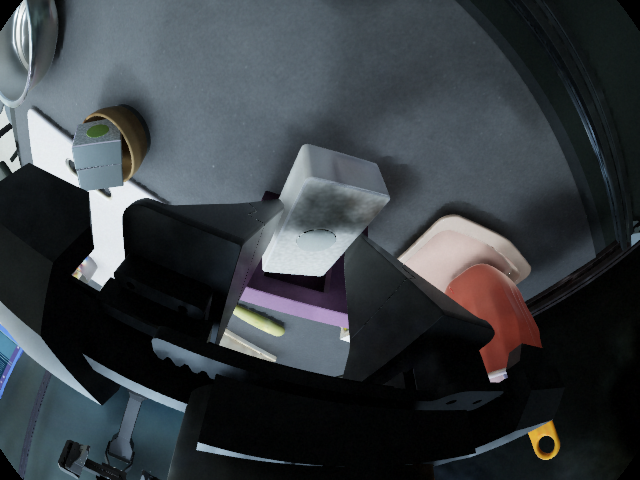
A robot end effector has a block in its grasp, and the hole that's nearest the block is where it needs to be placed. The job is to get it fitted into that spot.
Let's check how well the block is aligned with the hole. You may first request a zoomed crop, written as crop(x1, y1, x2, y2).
crop(150, 100, 410, 360)
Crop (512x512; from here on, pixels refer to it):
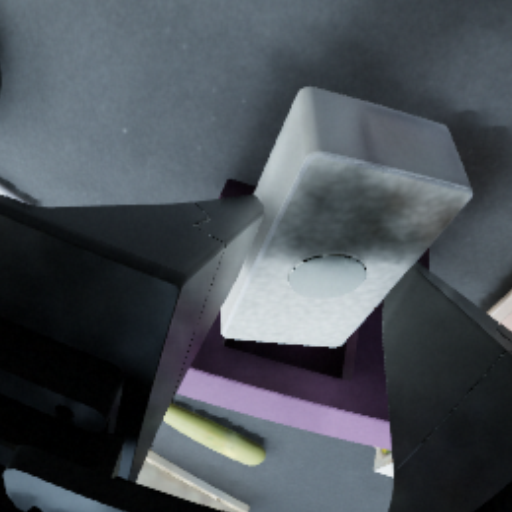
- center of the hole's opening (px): (294, 330)
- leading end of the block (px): (279, 312)
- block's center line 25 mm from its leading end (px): (309, 265)
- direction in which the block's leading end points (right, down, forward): [-0.39, 0.55, 0.74]
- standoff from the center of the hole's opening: 12 mm
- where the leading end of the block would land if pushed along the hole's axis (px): (271, 335)
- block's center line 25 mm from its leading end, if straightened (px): (299, 256)
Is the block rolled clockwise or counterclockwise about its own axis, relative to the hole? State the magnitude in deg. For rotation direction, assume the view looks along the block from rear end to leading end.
counterclockwise, 16.8°
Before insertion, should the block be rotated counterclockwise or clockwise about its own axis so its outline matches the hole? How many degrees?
clockwise, 16.8°
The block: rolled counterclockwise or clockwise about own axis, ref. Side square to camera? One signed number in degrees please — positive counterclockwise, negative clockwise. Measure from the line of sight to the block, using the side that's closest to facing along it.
30.5
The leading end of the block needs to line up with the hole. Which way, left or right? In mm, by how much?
right, 6 mm
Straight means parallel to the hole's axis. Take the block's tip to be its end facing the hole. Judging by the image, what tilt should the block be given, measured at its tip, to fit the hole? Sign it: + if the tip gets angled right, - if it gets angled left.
7.4°
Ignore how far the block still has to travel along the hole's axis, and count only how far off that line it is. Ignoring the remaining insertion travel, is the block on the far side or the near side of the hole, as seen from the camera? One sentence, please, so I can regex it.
It is on the near side.
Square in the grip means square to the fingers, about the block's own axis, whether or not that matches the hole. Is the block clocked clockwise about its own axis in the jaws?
no
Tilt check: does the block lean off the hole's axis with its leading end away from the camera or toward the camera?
away
